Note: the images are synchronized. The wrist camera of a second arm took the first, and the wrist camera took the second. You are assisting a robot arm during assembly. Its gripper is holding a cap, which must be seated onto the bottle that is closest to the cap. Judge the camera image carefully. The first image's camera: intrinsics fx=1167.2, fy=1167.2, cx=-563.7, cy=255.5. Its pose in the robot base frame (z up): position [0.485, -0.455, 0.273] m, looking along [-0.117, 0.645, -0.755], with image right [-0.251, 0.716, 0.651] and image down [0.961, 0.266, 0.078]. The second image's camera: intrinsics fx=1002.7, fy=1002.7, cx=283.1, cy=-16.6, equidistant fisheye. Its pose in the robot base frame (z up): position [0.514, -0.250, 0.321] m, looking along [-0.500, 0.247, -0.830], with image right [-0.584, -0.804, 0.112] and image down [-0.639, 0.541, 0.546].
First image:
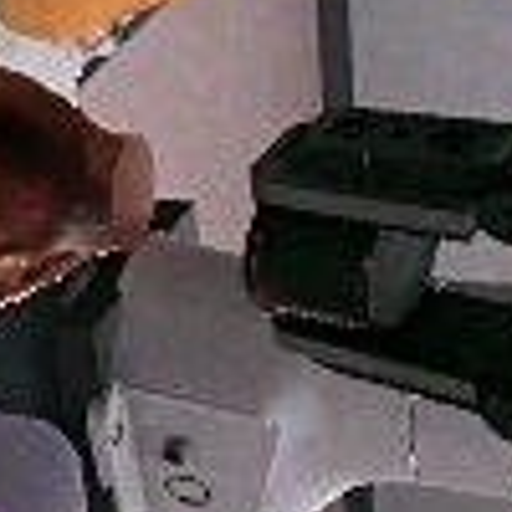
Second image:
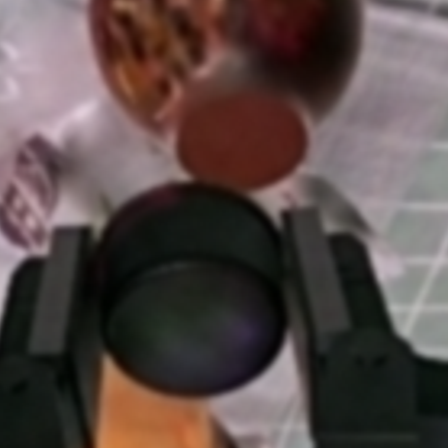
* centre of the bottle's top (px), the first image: (134, 193)
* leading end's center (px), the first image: (287, 237)
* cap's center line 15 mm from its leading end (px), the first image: (369, 251)
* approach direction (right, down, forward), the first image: [-0.65, -0.08, 0.76]
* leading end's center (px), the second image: (189, 260)
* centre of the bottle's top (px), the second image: (242, 146)
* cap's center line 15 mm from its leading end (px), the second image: (193, 312)
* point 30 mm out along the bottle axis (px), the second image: (256, 261)
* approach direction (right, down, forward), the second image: [-0.11, -0.55, 0.83]
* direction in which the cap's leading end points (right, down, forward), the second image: [-0.12, -0.33, 0.93]
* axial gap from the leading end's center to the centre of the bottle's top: 27.2 mm
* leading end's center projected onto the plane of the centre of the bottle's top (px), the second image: (183, 156)
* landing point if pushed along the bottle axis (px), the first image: (144, 229)

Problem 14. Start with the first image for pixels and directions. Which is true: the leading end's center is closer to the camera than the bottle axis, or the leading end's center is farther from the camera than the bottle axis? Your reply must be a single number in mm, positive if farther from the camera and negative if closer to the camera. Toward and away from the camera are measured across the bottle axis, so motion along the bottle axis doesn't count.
8.5

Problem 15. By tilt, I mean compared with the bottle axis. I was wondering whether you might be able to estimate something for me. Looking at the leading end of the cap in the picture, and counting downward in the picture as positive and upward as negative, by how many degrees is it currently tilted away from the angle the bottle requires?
-8°

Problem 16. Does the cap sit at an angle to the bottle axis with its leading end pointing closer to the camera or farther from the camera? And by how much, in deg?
11° farther

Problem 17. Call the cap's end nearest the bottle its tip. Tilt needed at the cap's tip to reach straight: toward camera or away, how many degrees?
Toward, 11°

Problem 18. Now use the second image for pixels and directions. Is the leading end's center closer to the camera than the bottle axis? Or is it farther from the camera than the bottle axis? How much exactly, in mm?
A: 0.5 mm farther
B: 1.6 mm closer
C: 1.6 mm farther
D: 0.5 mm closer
C
